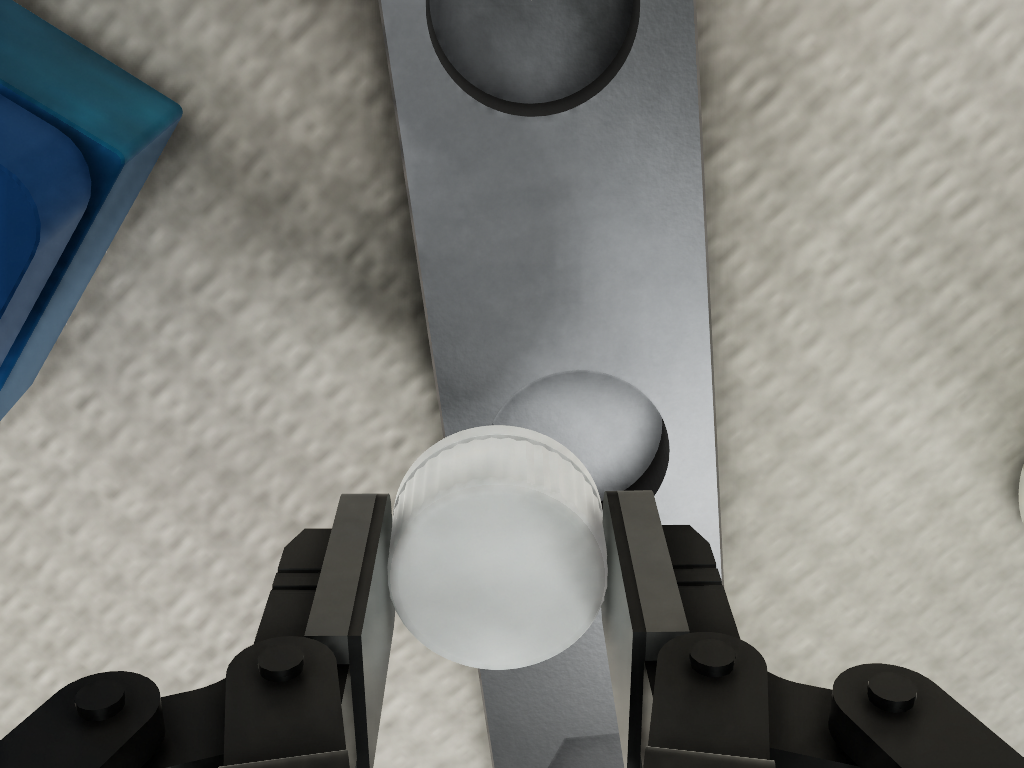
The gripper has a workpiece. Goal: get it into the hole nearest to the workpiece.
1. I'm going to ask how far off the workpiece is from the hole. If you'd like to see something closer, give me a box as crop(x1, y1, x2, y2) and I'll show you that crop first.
crop(120, 198, 690, 768)
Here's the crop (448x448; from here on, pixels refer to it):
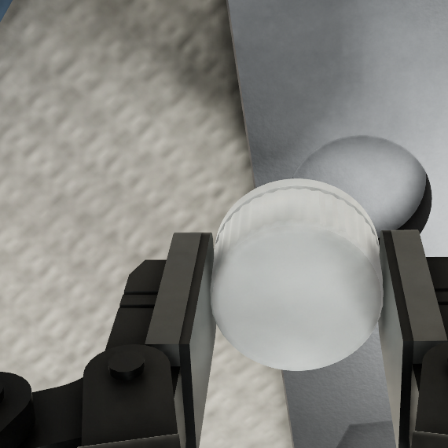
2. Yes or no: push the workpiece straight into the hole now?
No. Shift the workpiece 13.8 mm right and 5.9 mm to the far side. Then push it straight in.
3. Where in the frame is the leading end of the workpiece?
x=297, y=252
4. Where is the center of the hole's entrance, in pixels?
x=359, y=201
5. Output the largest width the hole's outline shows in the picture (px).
145
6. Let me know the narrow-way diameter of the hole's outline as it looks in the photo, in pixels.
128
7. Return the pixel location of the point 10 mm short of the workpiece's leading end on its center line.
x=296, y=278
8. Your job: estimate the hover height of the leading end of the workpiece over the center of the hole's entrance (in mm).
31.1
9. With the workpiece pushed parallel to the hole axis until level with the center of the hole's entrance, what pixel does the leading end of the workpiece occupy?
x=297, y=182
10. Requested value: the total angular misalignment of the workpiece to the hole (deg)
1
